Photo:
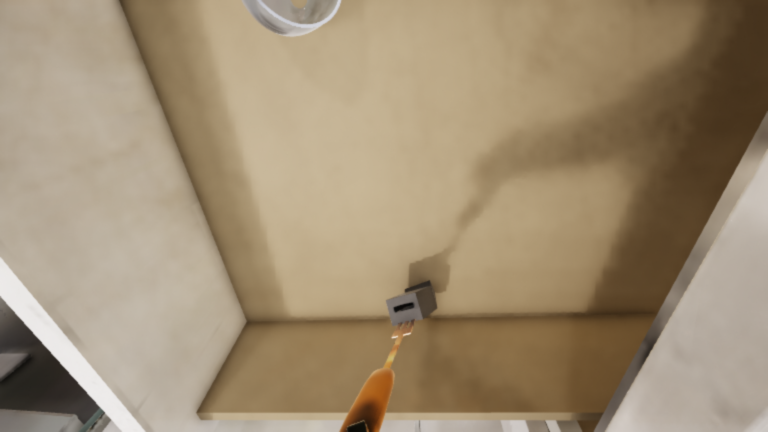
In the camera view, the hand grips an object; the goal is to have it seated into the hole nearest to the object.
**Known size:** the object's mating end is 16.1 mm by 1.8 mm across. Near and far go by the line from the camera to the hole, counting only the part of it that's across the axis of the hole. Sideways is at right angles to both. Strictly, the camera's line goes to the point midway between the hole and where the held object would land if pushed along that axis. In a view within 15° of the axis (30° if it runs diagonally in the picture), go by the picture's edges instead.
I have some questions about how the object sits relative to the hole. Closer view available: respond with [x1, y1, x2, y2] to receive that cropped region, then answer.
[360, 280, 460, 380]
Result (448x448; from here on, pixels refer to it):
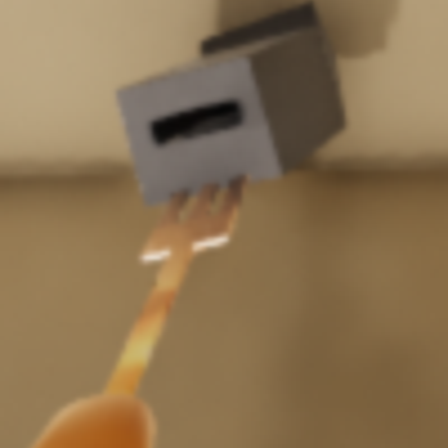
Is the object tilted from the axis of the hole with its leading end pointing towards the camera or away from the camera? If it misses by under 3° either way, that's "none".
none
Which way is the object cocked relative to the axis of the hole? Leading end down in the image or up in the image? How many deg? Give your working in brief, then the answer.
Leading end at x=211, y=185
50 mm back along its center line: x=152, y=323
If it were straight, that would be at x=108, y=255
The difference has a component of 81.8 px down in the image
At about 6.96 px/mm, that's 81.8 / 6.96 = 11.8 mm
Its tail end leans asin(11.8 / 50) = 14° that way, so its leading end points up in the image
Answer: 14° up
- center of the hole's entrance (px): x=195, y=122
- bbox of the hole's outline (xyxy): [151, 100, 241, 145]
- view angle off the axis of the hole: 22°
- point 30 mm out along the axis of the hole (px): x=140, y=151
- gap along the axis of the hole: 12.8 mm
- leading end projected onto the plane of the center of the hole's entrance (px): x=232, y=171
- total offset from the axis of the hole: 11.6 mm
